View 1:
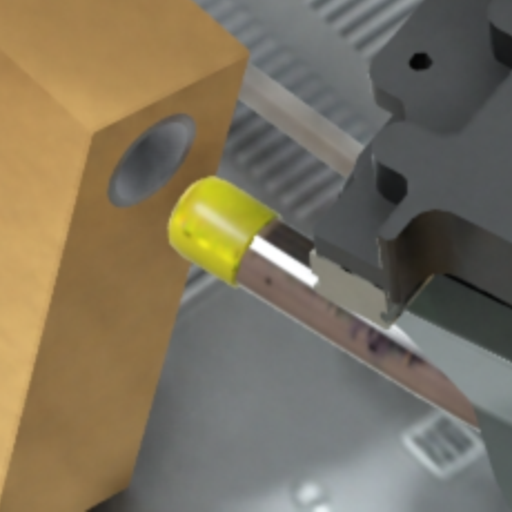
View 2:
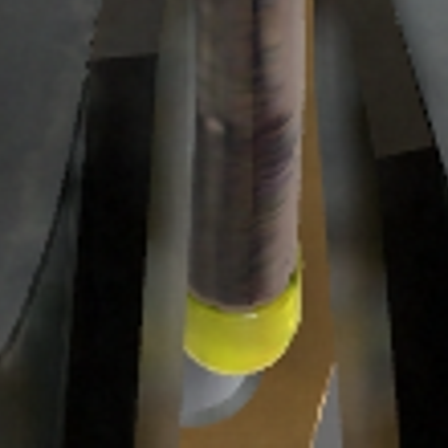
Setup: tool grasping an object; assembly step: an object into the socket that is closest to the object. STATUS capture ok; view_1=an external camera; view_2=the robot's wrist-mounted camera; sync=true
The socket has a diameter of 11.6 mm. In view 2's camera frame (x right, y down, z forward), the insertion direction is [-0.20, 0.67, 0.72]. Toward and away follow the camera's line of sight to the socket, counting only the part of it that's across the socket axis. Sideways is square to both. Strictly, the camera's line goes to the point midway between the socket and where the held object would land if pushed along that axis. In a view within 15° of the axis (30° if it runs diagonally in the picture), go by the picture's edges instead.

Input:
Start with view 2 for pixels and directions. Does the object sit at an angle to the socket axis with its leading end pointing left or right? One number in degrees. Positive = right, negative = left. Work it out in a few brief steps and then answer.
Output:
Leading end at (234, 325)
30 mm back along its center line: (238, 120)
If it were straight, that would be at (323, 136)
The difference has a component of 84.5 px left
At about 14.04 px/mm, that's 84.5 / 14.04 = 6.0 mm
Its back end leans asin(6.0 / 30) = 12° that way, so its leading end points right
Answer: 12

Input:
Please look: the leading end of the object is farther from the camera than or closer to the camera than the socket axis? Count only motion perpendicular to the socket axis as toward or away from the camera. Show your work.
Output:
View 2: leading end at (234, 325), socket at (182, 344)
View 1: leading end at (186, 207), socket at (152, 160)
Let g be the gap along the axis, d the offset away from view 2's camera, and s the offset to the right in view 2
s ≈ 3.2 mm
In view 2 it looks 3.1 mm out along the axis: 0.47 g + 0.88 d - 0.02 s = 3.1
In view 1 it looks 6.8 mm out along the axis: 0.9 g + 0.31 d - 0.32 s = 6.8
Solving: g = 9.1 mm, d = -1.3 mm
Answer: closer
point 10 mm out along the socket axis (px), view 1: (207, 211)
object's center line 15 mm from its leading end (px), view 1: (288, 270)
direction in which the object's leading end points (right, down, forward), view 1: [-0.80, -0.49, 0.35]
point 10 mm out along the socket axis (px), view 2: (206, 290)
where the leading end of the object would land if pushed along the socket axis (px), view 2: (211, 373)
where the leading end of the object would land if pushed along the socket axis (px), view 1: (135, 161)

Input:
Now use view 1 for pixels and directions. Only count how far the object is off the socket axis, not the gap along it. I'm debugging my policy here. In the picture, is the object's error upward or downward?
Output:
Downward

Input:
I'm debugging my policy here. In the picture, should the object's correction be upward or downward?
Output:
Upward
